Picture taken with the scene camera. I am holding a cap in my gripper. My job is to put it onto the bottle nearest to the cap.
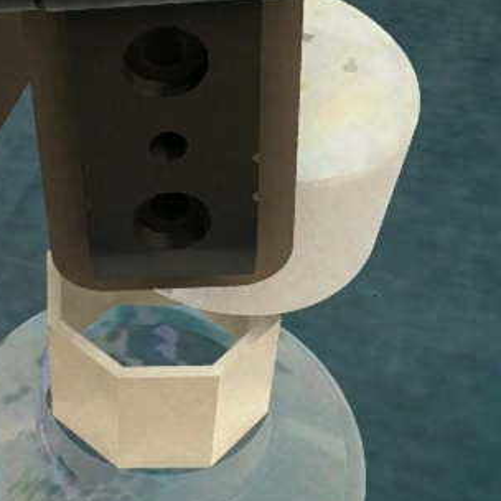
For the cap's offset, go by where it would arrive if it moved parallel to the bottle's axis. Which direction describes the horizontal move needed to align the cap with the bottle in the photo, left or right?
Left

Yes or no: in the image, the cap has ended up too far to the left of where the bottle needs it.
No

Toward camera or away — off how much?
7.7 mm away from the camera.

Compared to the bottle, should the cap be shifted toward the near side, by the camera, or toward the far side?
Toward the near side, 7.7 mm.

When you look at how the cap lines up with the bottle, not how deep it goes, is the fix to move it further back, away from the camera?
No

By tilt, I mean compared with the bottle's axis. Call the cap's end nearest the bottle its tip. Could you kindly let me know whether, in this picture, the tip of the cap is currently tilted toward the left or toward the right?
The tip is tilted toward the left.

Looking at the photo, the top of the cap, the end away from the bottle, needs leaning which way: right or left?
left

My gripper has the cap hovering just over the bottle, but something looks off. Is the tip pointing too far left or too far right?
Too far left.
